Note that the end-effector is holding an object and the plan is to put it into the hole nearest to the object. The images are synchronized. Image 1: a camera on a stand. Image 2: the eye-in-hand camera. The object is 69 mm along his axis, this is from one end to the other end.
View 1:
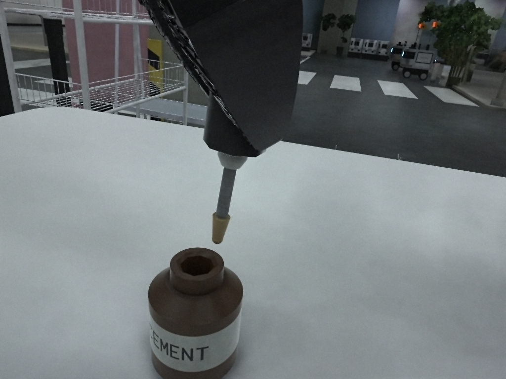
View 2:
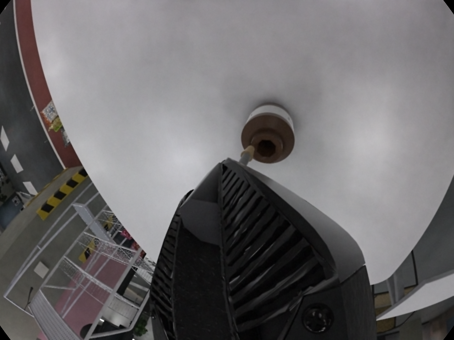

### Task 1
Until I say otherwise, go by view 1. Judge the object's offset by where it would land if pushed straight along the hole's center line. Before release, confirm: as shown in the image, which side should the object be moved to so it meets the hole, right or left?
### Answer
Left
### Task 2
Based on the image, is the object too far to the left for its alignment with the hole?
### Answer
No
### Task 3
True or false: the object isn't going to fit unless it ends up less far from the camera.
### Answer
True
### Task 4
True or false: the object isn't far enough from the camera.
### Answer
False
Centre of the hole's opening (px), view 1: (197, 262)
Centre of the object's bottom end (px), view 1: (216, 243)
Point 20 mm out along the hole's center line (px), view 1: (198, 220)
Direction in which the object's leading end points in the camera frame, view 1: [-0.19, 0.89, 0.40]
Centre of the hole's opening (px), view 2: (265, 149)
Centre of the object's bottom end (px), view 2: (251, 147)
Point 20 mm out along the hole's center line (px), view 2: (262, 165)
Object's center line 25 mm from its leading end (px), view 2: (241, 165)
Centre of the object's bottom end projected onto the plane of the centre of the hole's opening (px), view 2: (252, 143)
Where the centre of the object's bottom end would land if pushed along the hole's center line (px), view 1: (216, 254)
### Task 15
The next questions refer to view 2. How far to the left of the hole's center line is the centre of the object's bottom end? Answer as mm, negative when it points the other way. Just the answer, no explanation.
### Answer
+10
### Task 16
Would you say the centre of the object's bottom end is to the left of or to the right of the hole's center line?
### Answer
Left
